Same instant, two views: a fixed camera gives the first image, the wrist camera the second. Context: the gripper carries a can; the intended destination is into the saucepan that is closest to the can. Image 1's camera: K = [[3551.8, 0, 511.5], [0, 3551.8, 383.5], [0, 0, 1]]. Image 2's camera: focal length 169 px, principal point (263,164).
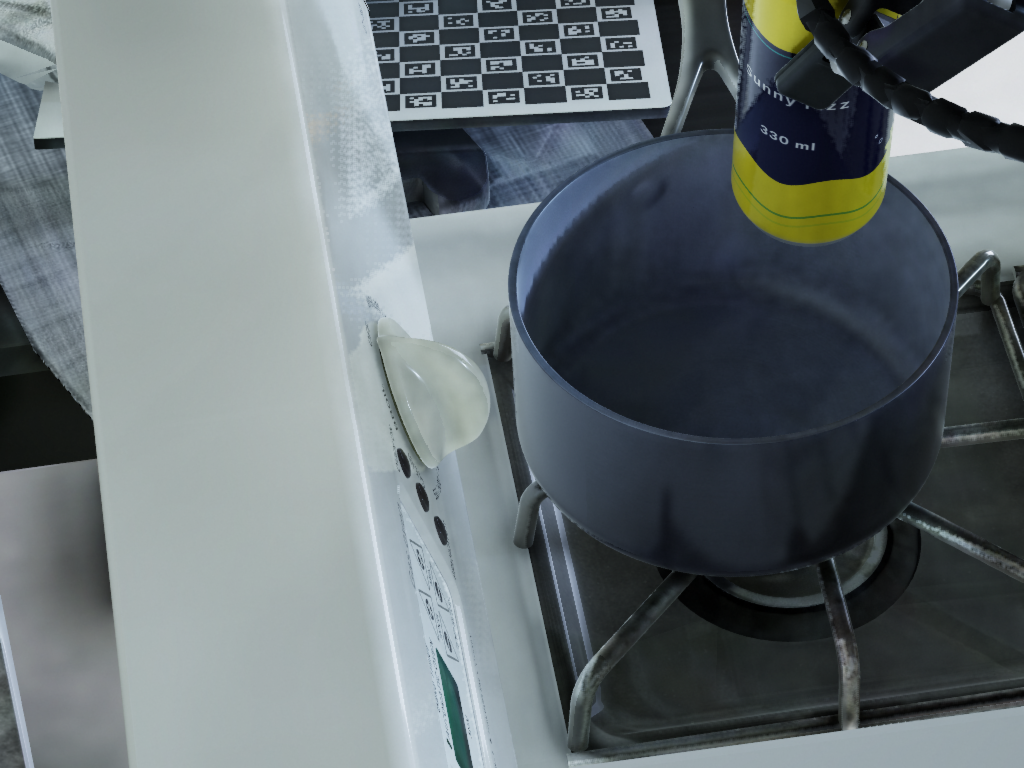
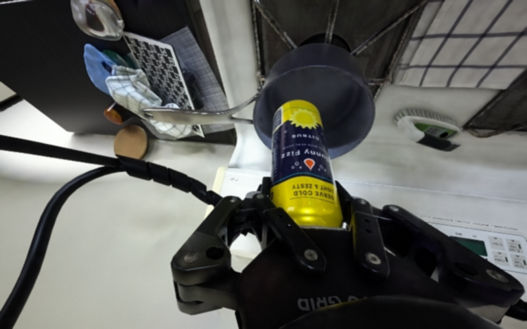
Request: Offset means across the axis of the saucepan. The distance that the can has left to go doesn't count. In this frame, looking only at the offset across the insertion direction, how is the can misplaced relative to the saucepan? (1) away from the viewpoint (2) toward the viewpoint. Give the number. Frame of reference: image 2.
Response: 2
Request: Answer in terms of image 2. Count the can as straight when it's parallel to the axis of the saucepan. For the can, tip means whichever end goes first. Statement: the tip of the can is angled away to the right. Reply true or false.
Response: false
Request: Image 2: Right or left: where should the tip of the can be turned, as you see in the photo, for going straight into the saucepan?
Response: right
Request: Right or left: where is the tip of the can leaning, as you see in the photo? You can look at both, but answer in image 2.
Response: left
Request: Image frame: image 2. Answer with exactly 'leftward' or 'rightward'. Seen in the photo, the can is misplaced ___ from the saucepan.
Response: leftward
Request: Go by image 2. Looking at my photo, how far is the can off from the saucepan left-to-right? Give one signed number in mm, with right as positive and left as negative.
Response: -18 mm
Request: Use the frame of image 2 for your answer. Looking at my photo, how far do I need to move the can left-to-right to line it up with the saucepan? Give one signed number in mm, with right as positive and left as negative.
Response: +18 mm
